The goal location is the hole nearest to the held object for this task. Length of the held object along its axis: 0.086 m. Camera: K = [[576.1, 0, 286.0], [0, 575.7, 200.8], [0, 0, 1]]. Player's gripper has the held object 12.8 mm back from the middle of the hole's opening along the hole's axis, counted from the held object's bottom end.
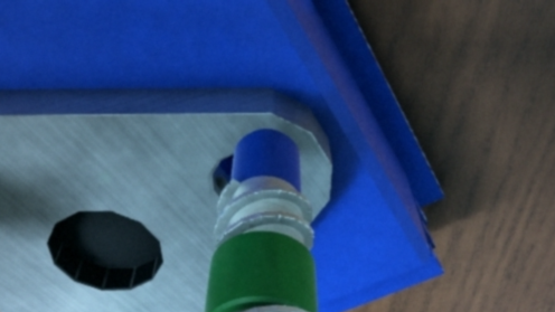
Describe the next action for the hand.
Shift the held object 4.4 mm to the left and 20.4 mm further from the camera. Then push it straight in.
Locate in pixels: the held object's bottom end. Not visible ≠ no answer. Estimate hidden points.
(267, 150)
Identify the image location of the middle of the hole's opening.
(249, 184)
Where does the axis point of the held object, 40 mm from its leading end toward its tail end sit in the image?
(262, 272)
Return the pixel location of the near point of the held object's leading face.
(267, 125)
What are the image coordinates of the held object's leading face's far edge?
(266, 173)
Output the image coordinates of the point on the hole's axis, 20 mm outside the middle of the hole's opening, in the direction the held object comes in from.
(248, 232)
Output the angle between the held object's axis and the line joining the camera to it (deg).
35 degrees
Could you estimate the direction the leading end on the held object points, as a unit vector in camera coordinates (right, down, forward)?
[-0.01, -0.65, 0.76]
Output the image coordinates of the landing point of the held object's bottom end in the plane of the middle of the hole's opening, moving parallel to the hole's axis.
(266, 122)
